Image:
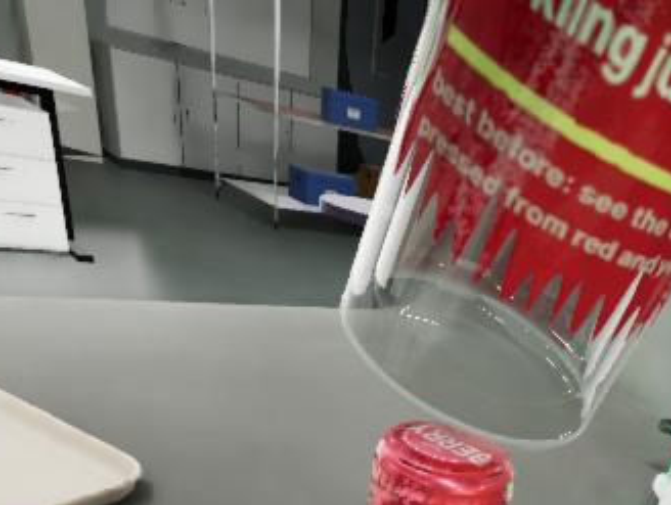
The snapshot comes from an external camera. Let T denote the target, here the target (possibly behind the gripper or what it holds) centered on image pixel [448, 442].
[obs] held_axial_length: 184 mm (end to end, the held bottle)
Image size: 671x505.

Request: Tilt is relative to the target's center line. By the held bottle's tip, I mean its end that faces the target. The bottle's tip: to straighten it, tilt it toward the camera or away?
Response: Toward, by 14°.

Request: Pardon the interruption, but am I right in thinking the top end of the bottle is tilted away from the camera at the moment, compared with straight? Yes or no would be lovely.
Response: No

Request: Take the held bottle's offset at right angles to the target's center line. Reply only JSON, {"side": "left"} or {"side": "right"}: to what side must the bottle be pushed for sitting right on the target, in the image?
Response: {"side": "left"}

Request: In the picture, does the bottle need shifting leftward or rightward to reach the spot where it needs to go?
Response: It needs shifting leftward.

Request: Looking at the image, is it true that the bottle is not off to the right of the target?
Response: No

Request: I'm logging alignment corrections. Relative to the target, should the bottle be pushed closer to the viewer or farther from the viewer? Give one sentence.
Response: It should be pushed closer to the viewer.

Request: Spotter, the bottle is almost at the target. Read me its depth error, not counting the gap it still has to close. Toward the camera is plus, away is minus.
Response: -14.3 mm

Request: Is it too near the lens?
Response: No

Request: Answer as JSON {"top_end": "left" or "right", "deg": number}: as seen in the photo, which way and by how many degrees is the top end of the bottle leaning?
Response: {"top_end": "right", "deg": 13}
